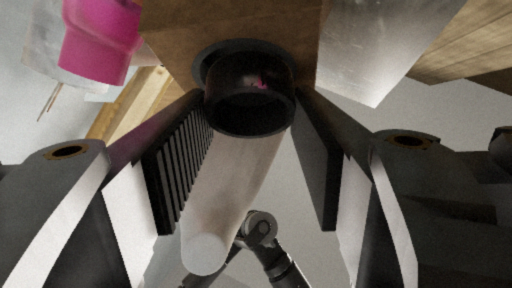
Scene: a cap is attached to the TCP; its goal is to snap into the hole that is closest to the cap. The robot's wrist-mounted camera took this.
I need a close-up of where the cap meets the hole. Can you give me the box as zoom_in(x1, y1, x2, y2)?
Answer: zoom_in(160, 0, 350, 190)
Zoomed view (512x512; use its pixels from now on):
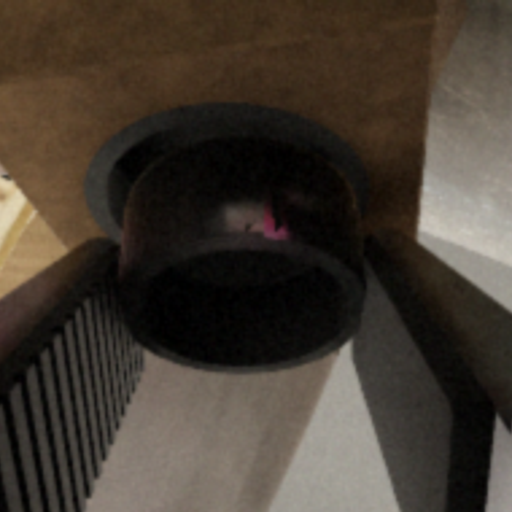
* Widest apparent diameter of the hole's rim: 244 px
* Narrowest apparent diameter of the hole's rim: 147 px

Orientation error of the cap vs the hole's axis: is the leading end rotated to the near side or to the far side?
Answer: Far side

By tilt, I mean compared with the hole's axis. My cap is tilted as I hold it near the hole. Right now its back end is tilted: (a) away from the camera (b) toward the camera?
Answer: b
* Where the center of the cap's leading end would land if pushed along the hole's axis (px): [242, 197]
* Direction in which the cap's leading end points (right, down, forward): [-0.02, -0.89, 0.45]
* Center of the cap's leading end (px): [242, 218]
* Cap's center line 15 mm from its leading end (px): [243, 301]

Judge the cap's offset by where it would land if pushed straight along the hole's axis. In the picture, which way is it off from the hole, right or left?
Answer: right

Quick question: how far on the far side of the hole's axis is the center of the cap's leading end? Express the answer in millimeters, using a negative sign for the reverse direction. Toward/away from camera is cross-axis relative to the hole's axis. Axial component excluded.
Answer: -1.8
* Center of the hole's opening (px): [228, 205]
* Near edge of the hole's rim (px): [226, 119]
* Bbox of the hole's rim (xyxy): [105, 120, 349, 266]
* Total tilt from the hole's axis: 5.9°
